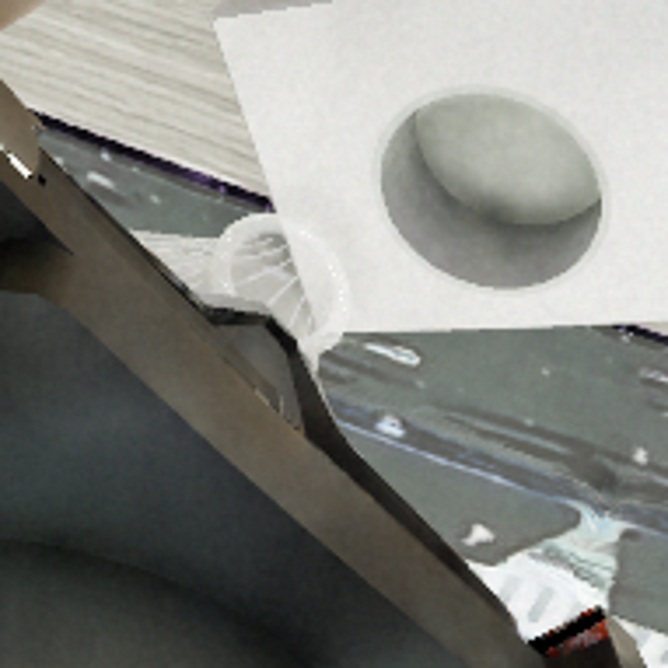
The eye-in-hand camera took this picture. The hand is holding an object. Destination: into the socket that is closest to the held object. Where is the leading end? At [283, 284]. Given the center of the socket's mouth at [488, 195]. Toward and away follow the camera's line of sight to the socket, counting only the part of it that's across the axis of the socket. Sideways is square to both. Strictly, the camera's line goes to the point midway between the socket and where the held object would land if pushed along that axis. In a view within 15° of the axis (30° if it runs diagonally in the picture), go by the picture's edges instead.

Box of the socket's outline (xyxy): [381, 93, 601, 289]
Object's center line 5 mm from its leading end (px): [271, 294]
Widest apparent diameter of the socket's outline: 229 px
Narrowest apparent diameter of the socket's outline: 187 px
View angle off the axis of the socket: 35.3°
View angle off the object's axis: 40.3°
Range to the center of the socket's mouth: 24.7 cm
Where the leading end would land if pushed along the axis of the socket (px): [297, 263]
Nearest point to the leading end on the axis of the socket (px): [478, 217]
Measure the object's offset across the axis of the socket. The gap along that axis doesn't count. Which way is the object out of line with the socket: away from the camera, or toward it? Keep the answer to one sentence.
It is out of line away from the camera.
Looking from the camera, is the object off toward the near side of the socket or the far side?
Far side
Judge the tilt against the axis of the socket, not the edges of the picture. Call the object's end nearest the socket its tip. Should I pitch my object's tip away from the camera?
No.
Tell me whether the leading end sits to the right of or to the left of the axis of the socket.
Left
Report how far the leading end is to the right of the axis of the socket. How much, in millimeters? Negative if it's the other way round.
-27.3
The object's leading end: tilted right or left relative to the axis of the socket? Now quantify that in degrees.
9.6° right
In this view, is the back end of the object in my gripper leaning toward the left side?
Yes
